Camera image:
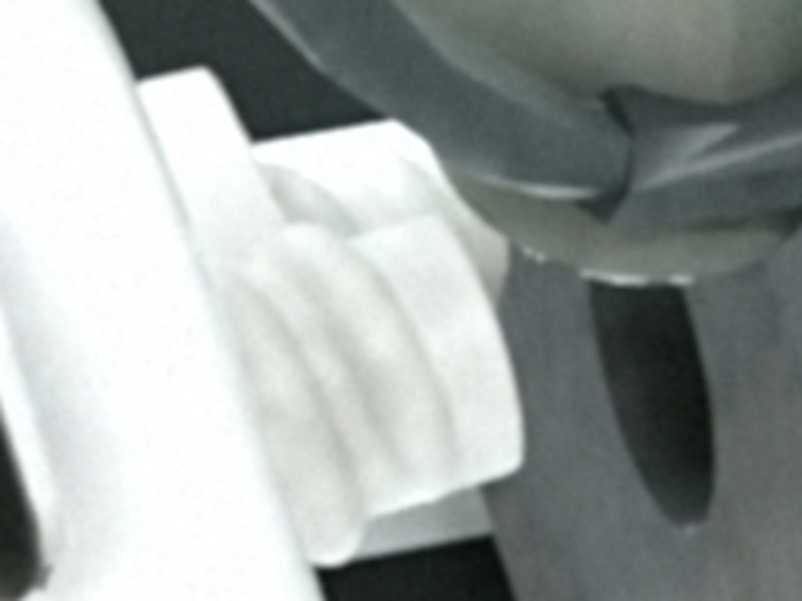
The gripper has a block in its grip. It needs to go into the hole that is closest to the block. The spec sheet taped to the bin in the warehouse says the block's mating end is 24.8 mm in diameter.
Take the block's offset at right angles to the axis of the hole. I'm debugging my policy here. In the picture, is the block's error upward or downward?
Upward
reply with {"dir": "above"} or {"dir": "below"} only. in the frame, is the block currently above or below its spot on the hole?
{"dir": "above"}
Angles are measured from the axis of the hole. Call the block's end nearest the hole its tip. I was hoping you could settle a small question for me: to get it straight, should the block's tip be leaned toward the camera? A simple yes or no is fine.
No
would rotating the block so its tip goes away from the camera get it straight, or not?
yes
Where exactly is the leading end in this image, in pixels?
[475, 341]
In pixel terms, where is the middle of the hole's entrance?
[650, 361]
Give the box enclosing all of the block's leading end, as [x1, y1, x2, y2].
[427, 213, 524, 469]
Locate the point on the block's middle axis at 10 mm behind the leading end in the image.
[349, 382]
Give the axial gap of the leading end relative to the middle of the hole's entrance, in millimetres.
12.9 mm
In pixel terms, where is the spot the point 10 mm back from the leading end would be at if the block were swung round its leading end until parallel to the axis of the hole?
[349, 371]
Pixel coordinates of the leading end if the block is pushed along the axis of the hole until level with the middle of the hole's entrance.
[637, 302]
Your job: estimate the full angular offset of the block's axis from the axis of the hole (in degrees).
6 degrees
